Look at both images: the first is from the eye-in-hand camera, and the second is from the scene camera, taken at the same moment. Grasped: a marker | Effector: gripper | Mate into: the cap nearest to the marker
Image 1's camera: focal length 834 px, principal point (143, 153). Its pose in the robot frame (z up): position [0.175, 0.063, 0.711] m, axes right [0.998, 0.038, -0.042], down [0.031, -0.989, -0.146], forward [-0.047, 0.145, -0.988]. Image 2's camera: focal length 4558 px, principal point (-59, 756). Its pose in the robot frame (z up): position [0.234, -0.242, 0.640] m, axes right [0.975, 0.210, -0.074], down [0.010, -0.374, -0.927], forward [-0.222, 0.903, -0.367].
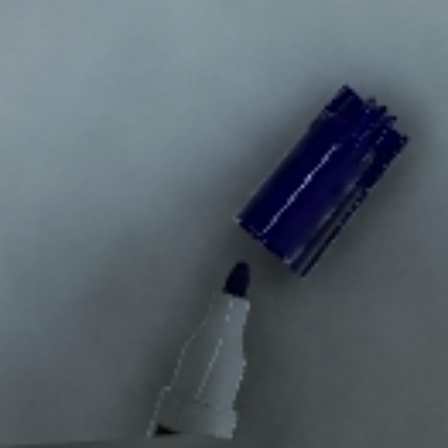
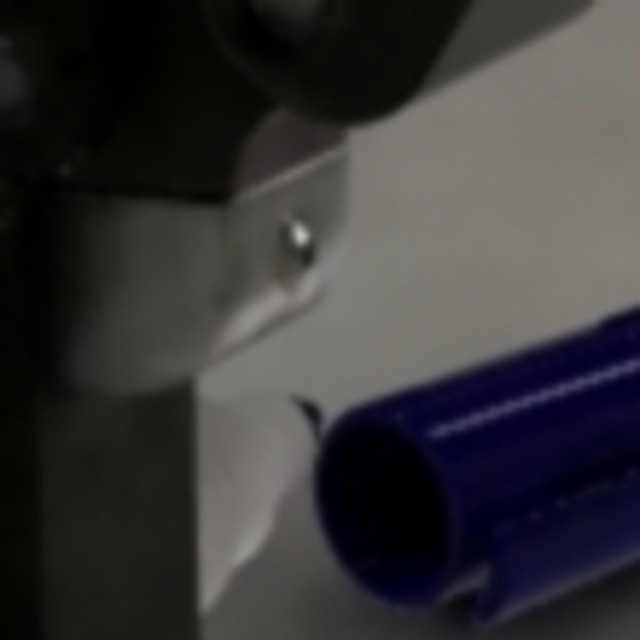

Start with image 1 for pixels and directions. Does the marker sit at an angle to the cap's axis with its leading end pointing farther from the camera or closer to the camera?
Farther
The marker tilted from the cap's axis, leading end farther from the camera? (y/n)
Yes
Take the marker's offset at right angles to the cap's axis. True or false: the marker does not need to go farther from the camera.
False
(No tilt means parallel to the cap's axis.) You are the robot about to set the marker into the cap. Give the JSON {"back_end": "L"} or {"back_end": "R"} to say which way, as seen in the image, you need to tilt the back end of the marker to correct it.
{"back_end": "L"}
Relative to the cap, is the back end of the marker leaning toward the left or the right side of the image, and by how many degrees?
Toward the right side, 21.1 degrees
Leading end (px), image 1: (244, 260)
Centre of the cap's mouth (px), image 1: (261, 240)
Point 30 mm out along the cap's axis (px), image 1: (171, 351)
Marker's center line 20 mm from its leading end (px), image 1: (213, 357)
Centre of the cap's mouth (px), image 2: (384, 508)
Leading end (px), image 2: (313, 415)
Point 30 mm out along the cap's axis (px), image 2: (78, 623)
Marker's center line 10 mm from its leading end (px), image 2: (253, 449)
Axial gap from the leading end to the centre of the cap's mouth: 6 mm
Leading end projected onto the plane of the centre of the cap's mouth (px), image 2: (374, 393)
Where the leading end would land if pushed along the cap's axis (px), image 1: (263, 237)
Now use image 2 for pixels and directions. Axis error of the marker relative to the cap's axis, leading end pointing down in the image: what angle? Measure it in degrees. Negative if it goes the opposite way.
-5.3
